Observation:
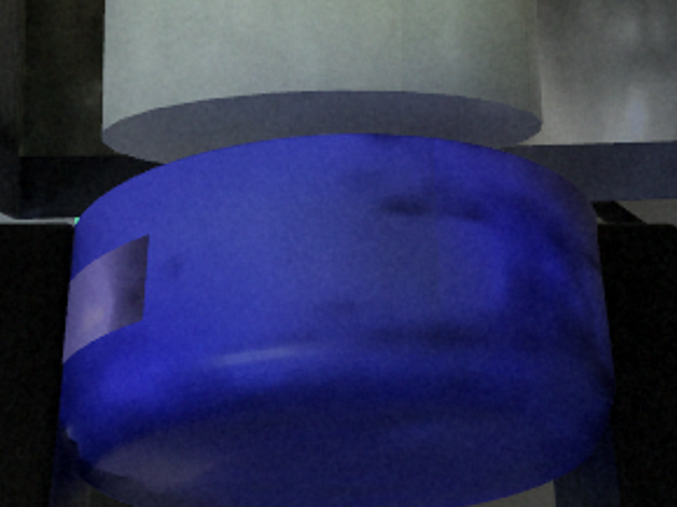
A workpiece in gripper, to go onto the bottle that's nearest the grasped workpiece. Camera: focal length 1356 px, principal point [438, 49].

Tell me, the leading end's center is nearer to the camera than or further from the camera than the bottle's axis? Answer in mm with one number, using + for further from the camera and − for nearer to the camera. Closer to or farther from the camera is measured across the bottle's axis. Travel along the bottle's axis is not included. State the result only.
-6.6
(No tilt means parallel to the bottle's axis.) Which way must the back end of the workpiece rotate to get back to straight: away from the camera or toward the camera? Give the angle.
Away from the camera, 17°
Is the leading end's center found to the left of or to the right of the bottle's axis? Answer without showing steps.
right
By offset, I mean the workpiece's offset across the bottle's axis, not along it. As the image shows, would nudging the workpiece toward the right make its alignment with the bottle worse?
Yes
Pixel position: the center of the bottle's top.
[325, 137]
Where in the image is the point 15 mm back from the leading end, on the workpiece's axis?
[341, 437]
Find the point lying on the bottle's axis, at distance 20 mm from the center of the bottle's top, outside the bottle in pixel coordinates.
[331, 383]
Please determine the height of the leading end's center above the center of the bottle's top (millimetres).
9.5 mm
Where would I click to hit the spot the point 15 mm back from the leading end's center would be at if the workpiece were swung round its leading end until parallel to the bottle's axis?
[341, 444]
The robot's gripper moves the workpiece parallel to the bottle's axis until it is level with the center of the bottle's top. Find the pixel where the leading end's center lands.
[333, 121]
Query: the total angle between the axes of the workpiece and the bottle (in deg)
17°
